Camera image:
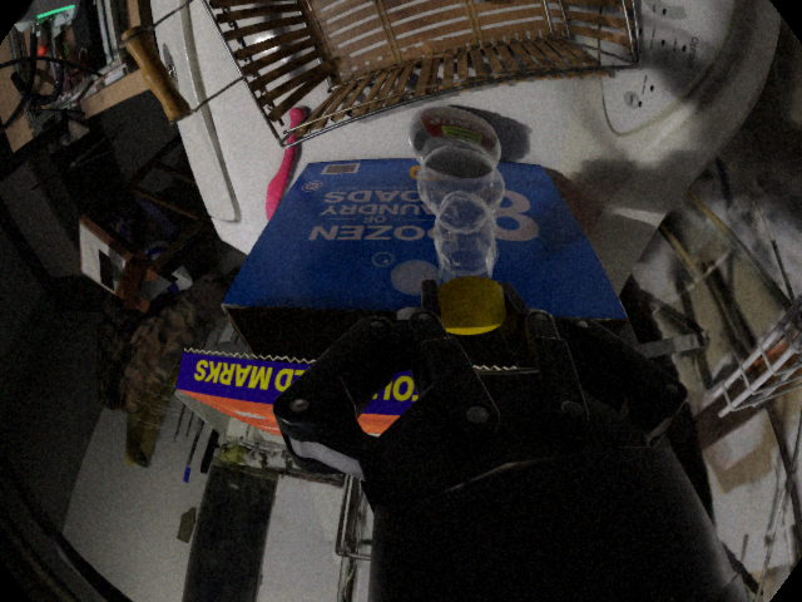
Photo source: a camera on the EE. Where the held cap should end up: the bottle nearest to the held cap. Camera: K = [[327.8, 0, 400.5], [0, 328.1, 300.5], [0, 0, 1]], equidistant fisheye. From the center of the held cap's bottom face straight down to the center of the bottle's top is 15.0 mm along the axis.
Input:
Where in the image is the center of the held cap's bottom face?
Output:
(468, 294)
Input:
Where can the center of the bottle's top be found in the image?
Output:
(466, 269)
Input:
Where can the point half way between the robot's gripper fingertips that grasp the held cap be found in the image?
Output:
(464, 295)
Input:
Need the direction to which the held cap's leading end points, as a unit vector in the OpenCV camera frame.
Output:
[0.01, -0.87, 0.49]
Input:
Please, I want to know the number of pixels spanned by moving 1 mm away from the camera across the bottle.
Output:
1.4
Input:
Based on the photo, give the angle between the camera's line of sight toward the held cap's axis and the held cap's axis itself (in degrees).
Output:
60.3°
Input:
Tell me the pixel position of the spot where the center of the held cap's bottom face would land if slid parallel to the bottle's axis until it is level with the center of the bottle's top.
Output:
(466, 273)
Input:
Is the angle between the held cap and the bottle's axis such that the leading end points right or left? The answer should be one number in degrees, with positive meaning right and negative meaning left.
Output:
-1.3
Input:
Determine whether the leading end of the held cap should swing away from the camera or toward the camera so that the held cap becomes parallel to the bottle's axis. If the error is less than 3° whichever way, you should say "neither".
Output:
Away
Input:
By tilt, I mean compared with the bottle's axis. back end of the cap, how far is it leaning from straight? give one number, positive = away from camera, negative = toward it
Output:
+13.8°
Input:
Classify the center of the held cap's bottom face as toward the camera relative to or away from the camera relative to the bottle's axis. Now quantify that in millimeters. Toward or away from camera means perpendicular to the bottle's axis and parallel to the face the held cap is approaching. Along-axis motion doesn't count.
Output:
Away, 3.0 mm
